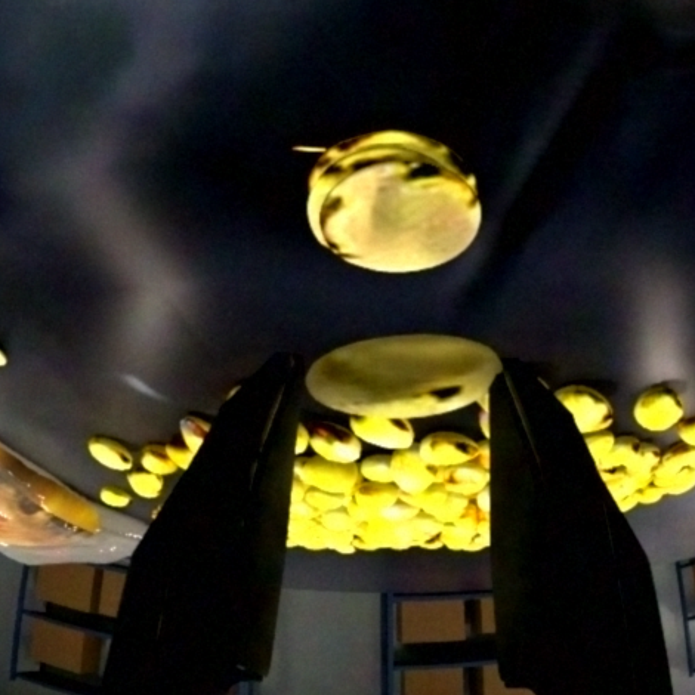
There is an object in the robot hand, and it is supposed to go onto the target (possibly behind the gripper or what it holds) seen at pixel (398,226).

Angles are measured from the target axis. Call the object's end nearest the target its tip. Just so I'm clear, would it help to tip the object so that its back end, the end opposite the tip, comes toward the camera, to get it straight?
Yes

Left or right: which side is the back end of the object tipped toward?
Right
